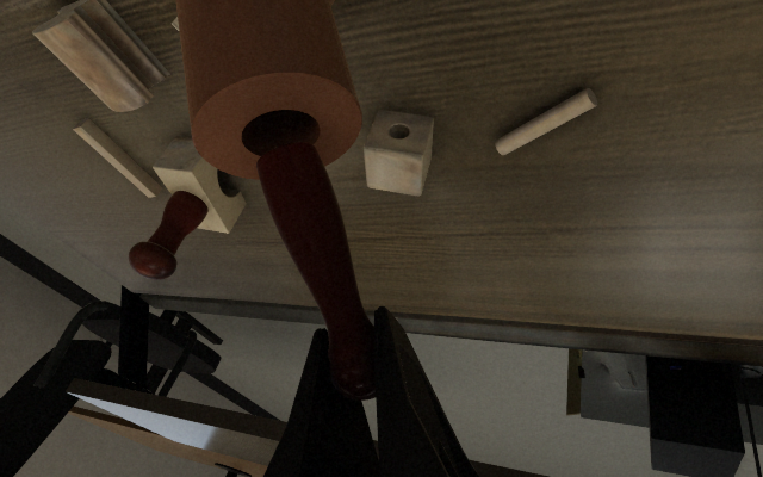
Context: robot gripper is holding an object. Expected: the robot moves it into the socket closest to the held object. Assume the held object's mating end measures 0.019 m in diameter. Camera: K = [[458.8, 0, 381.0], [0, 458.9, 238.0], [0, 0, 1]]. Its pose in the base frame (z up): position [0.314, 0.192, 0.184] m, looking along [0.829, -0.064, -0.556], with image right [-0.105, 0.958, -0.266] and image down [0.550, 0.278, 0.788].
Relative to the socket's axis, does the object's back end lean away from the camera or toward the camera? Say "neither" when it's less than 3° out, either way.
away

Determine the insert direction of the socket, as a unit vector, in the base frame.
[-0.16, -0.51, -0.84]

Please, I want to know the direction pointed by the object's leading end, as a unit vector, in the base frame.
[-0.36, -0.60, -0.71]

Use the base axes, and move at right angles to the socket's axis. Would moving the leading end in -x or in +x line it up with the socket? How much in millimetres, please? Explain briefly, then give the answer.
Move right ≈ 0.0 mm, along [-0.07, 0.86, -0.51]
Move away from the camera ≈ -0.4 mm, along [0.98, -0.02, -0.18]
x: 0.0 × -0.07 + -0.4 × 0.98 = -0.4 mm
Final answer: -x, 0.4 mm

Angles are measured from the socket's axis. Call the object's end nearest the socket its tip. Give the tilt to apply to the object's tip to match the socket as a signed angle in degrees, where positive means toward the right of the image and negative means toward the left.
+8°

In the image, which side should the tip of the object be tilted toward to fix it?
Right
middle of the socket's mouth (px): (281, 135)
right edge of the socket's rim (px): (320, 129)
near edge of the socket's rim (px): (276, 110)
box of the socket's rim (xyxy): [241, 109, 319, 158]
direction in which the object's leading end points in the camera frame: [-0.35, -0.93, 0.13]
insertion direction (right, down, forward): [-0.25, -0.90, 0.37]
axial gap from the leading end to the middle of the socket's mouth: 6.8 mm
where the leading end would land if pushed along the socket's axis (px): (281, 136)
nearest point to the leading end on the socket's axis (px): (285, 154)
